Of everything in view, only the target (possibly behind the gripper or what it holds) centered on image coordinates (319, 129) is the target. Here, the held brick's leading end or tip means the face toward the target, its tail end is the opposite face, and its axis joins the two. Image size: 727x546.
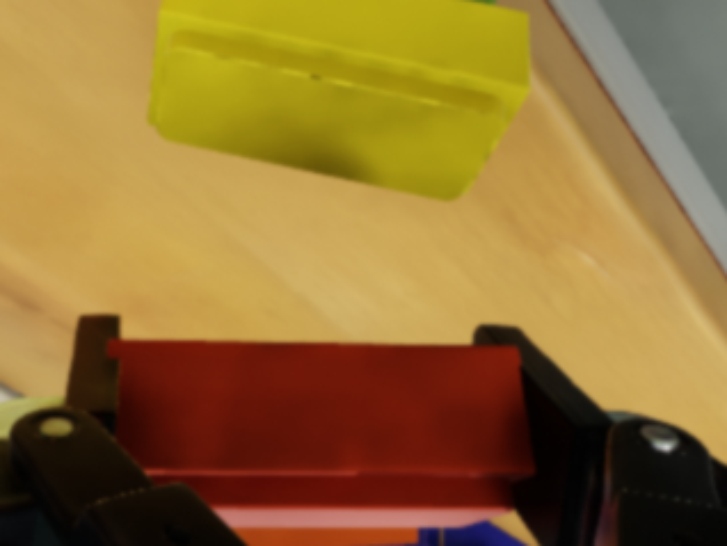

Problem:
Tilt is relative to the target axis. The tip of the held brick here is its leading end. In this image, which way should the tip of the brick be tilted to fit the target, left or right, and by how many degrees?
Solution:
Right, 11 degrees
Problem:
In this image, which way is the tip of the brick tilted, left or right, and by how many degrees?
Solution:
Left, 11 degrees
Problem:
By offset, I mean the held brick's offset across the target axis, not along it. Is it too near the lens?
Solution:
No
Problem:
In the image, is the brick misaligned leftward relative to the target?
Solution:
No
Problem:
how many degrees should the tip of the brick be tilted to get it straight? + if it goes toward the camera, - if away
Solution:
-11°
